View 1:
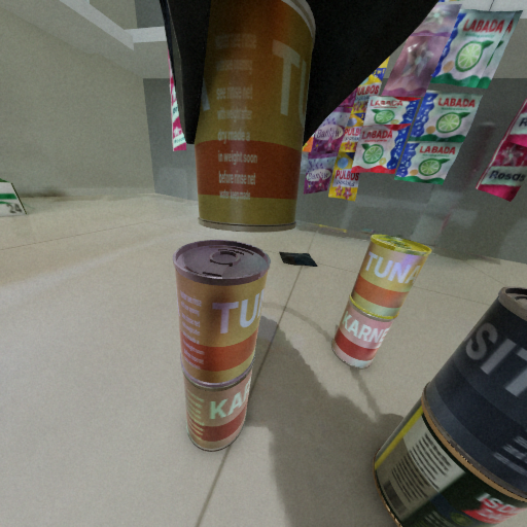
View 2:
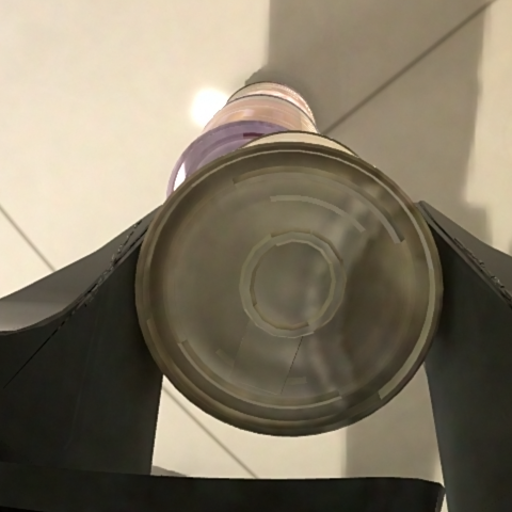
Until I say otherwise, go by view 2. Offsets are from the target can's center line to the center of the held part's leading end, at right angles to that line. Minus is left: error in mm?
13 mm
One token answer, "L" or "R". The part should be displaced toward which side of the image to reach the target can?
L
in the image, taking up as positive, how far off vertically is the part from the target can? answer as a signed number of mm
-1 mm
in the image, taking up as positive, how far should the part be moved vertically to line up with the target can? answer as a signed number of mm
+1 mm
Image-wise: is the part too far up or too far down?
Too far down
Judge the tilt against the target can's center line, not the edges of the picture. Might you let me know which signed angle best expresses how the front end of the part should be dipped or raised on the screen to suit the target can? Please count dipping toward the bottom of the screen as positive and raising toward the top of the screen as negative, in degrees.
-7°
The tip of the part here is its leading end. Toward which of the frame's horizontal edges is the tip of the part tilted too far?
Toward the bottom edge
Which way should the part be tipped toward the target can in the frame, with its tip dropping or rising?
rising
